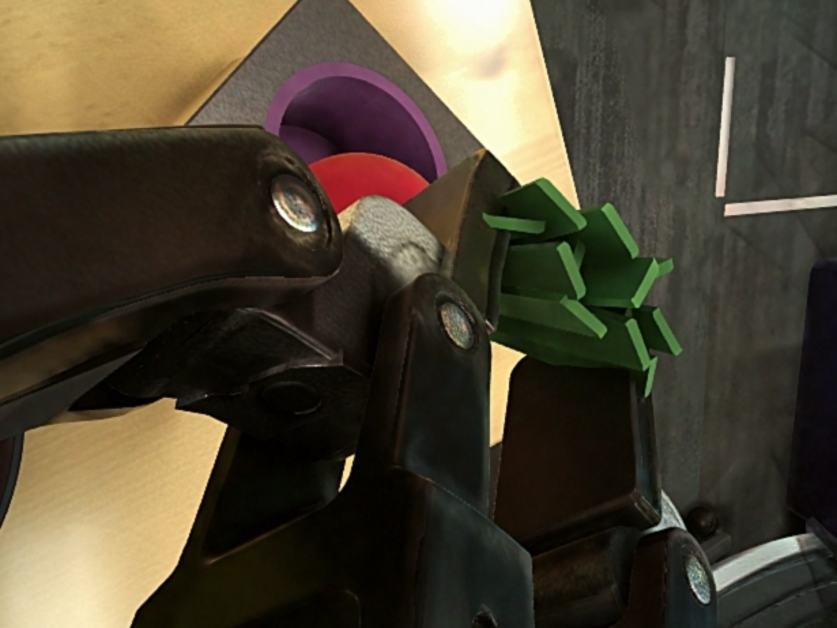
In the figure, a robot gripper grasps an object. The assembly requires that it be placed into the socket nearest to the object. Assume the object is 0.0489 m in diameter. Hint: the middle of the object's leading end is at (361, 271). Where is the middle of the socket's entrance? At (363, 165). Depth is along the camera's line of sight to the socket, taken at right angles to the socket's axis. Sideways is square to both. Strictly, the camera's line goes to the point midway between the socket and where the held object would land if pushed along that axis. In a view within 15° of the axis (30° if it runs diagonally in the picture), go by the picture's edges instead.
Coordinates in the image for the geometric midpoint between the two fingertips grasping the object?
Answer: (509, 275)
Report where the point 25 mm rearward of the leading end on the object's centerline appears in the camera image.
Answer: (421, 273)
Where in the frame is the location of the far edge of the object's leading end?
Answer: (451, 224)
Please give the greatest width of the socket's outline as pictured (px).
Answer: 192
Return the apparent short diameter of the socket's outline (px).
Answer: 145
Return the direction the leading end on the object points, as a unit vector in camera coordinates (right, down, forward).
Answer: [-0.47, -0.04, 0.88]
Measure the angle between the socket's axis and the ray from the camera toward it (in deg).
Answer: 40
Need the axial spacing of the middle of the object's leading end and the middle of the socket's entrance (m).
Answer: 0.0265
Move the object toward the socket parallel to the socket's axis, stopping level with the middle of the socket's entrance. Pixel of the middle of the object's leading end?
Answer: (301, 296)
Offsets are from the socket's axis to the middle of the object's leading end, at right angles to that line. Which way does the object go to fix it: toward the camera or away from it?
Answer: Away from the camera, 35.9 mm.
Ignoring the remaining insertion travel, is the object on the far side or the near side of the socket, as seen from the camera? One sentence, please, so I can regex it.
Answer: It is on the near side.
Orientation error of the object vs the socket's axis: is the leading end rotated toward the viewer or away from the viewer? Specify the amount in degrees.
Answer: 14° away
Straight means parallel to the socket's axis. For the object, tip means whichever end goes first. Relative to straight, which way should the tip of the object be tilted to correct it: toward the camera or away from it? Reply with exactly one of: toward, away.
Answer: toward
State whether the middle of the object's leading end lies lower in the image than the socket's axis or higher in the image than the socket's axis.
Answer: lower
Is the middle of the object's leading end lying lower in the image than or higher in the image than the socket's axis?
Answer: lower
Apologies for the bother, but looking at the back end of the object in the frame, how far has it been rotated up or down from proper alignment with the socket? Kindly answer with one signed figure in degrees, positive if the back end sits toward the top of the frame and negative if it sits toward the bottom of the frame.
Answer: -9°
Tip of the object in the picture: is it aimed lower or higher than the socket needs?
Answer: higher
